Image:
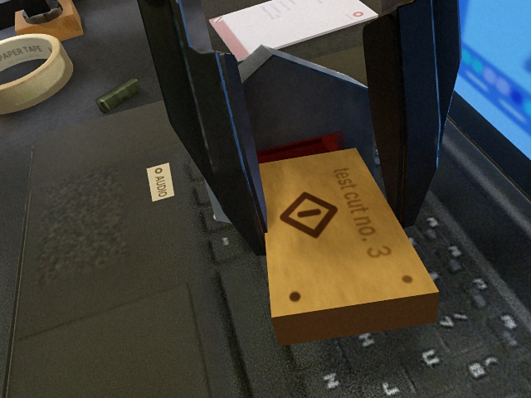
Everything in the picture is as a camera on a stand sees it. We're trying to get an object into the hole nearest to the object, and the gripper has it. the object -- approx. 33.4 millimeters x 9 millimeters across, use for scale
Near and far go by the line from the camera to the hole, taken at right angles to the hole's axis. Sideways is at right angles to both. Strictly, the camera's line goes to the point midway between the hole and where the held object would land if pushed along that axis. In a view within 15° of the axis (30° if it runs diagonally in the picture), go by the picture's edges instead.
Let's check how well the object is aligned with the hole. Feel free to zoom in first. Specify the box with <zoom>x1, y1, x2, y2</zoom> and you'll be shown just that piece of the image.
<zoom>180, 70, 470, 360</zoom>
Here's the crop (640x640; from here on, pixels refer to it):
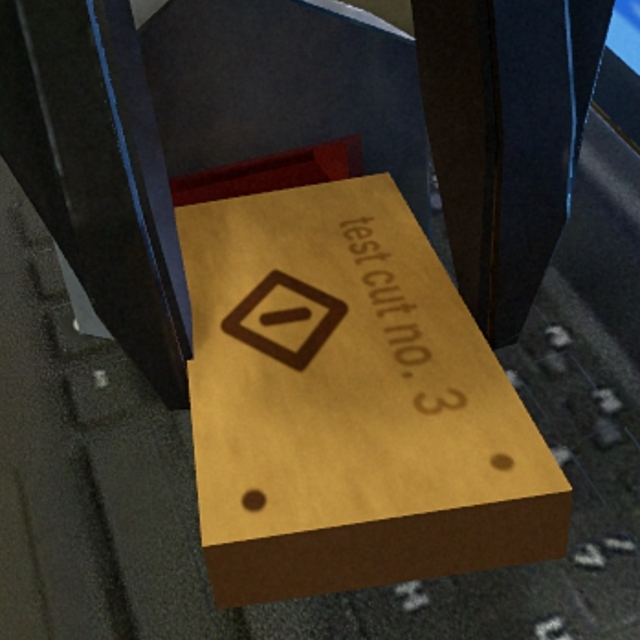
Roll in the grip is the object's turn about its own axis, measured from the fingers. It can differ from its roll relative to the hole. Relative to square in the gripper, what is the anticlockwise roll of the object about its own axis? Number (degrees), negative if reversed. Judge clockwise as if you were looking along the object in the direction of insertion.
-1
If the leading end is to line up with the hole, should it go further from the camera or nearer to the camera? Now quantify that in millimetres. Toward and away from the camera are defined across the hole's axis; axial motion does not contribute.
Nearer, 2.6 mm
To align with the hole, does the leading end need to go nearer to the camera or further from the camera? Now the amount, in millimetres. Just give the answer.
Nearer, 2.6 mm
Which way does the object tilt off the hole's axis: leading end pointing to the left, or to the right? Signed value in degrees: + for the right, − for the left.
7
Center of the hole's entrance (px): [243, 197]
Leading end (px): [283, 214]
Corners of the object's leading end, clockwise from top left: [174, 207], [387, 171], [390, 221], [184, 256]
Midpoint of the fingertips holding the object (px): [329, 379]
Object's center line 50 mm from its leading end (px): [346, 422]
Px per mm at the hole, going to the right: 6.1
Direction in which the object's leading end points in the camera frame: [-0.04, -0.52, 0.85]
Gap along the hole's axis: 7.5 mm
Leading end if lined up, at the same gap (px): [254, 215]
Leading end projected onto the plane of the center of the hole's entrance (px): [272, 196]
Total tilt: 8°
